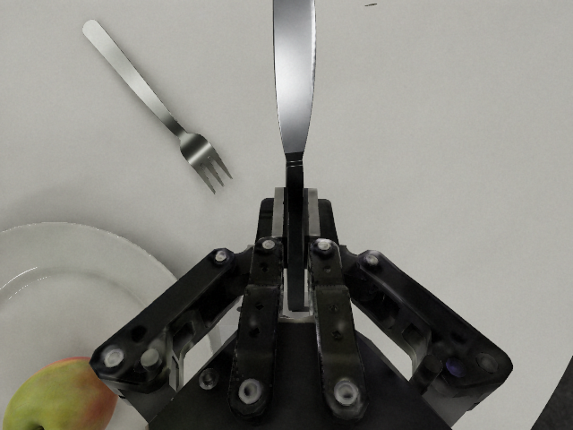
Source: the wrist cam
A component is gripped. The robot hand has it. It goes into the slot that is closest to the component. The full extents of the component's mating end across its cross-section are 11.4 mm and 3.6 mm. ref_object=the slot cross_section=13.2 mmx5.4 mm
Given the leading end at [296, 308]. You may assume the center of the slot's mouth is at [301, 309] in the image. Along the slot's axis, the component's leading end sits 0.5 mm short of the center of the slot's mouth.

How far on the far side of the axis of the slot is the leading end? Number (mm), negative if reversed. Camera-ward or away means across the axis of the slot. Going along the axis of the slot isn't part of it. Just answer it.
1

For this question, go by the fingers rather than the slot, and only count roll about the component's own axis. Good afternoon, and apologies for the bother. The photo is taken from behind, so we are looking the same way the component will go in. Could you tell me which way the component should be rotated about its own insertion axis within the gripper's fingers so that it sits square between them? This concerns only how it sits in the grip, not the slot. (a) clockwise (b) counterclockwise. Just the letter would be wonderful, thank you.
a

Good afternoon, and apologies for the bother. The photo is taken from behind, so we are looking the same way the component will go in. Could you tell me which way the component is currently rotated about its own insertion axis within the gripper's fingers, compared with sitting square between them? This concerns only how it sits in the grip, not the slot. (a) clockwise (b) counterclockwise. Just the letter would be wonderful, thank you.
b

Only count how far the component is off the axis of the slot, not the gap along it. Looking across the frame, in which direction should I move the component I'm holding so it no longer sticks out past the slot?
To the right.

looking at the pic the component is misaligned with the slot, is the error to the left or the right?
to the left

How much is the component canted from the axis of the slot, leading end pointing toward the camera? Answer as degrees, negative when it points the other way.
-10.3

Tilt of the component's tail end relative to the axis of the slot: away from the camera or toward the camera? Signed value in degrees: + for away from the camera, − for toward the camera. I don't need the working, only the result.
-10.3

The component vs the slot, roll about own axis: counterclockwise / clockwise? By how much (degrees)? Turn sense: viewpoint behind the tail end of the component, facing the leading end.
Counterclockwise, 12.0°
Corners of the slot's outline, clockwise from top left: [292, 306], [310, 306], [311, 312], [291, 311]
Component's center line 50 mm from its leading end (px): [295, 253]
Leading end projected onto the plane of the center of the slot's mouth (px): [296, 308]
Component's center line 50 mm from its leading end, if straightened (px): [295, 245]
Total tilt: 10.3°
